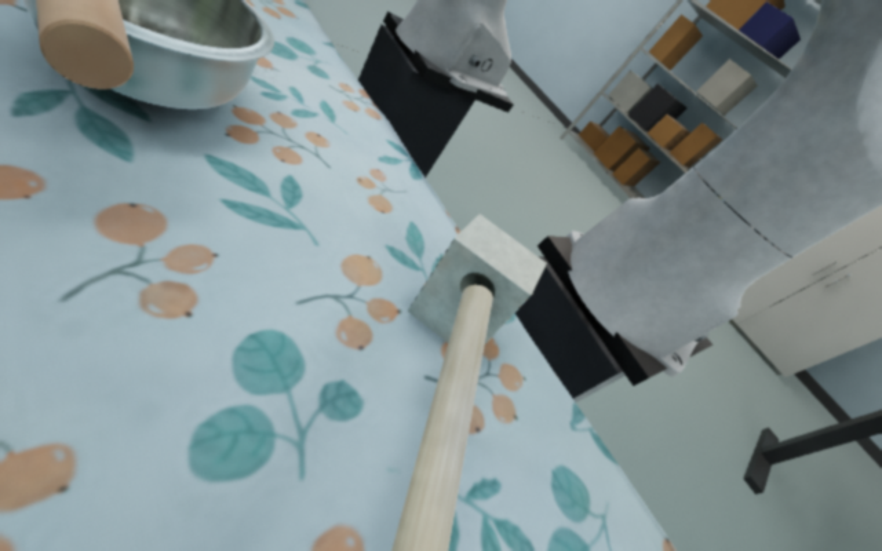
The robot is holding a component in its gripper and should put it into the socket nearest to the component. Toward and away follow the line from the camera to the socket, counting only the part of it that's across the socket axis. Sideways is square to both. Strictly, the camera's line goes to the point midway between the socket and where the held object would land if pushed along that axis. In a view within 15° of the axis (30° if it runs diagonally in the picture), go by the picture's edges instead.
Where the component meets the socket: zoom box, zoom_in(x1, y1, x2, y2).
zoom_in(380, 220, 550, 390)
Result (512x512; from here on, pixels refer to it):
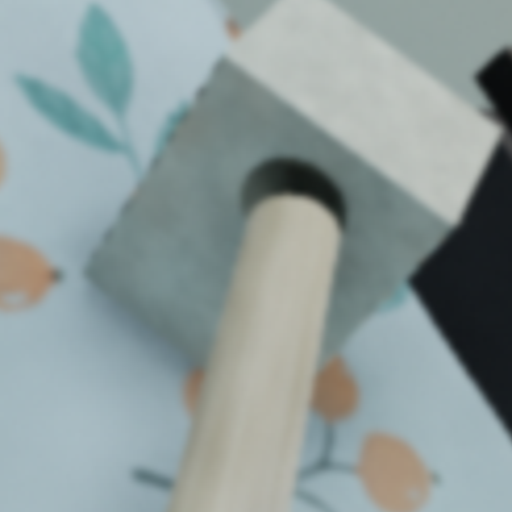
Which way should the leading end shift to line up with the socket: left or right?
left
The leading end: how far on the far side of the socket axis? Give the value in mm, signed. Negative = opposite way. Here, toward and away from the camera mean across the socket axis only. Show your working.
Leading end at [293, 228], socket at [292, 208]
Gap along the axis ≈ 13.8 mm
Pushed straight in, it lands at [318, 193]
Its miss has a component of 26.6 px towards the camera
Scale that way ≈ 4.21 px/mm
Offset = 26.6 / 4.21 = 6.3 mm
Answer: -6.3
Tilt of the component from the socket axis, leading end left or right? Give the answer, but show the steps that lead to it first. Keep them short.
Leading end at [293, 228]
50 mm back along its center line: [245, 441]
If it were straight, that would be at [178, 393]
The difference has a component of 83.4 px right
At about 6.78 px/mm, that's 83.4 / 6.78 = 12.3 mm
Its rear end leans asin(12.3 / 50) = 14° that way, so its leading end points left
Answer: left
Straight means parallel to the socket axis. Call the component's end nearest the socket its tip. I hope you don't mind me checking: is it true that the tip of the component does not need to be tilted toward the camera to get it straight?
Yes
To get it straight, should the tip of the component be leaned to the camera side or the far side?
Lean it 2° to the far side.
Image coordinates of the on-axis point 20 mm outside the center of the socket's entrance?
[255, 260]
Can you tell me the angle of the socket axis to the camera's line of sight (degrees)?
36°
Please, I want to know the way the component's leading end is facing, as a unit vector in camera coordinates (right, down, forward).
[0.22, -0.59, 0.78]
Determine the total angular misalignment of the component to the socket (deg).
14°
